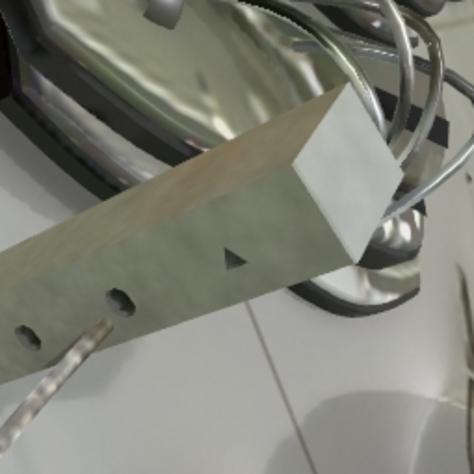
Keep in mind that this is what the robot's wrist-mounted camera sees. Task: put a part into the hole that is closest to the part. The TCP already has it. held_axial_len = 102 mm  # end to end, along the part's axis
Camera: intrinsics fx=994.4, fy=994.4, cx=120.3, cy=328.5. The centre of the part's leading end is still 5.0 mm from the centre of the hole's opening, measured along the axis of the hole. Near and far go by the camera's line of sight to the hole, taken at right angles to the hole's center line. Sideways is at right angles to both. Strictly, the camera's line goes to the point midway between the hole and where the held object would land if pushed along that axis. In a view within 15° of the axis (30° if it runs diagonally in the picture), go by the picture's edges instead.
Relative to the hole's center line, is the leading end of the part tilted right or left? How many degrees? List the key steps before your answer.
Leading end at (106, 324)
30 mm back along its center line: (37, 412)
If it were straight, that would be at (38, 412)
The difference has a component of 0.0 px right
At about 4.97 px/mm, that's 0.0 / 4.97 = 0.0 mm
Its tail end leans asin(0.0 / 30) = 0° that way
Answer: 0 degrees
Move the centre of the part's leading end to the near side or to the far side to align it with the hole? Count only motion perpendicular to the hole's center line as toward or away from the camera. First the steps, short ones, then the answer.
Leading end at (106, 324), hole at (120, 303)
Gap along the axis ≈ 5.0 mm
Pushed straight in, it lands at (116, 310)
Its miss has a component of 8.1 px to the far side
Scale that way ≈ 3.04 px/mm
Offset = 8.1 / 3.04 = 2.7 mm
Answer: Near side
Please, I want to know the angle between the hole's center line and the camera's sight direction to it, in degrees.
47
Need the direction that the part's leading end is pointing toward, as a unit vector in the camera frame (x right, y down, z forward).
[0.45, -0.60, 0.66]
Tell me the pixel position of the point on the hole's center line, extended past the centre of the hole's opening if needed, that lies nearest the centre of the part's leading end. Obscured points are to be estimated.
(110, 316)
